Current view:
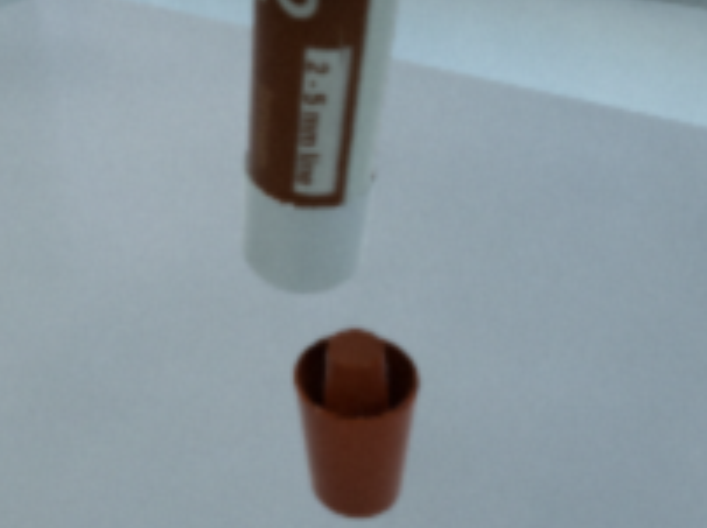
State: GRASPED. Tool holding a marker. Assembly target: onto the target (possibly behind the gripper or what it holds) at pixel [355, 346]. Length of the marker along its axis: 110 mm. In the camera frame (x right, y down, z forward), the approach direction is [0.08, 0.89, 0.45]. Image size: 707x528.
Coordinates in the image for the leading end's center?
(301, 250)
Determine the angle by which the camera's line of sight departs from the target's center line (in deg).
48°
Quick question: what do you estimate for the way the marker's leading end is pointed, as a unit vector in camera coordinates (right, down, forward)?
[0.01, 0.79, 0.61]
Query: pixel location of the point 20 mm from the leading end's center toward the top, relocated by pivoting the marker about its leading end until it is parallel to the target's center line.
(296, 129)
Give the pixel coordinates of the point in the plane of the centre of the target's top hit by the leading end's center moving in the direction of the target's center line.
(304, 334)
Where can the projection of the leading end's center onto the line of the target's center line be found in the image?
(355, 260)
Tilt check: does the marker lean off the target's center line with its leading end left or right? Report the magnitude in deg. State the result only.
left, 5°
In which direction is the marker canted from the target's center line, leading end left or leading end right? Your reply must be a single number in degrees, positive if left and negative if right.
5
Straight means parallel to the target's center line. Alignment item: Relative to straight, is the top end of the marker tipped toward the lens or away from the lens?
The top end is tipped 10° toward the lens.
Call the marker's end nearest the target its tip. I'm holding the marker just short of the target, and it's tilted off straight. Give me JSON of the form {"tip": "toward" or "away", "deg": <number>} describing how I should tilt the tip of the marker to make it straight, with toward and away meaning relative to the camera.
{"tip": "toward", "deg": 10}
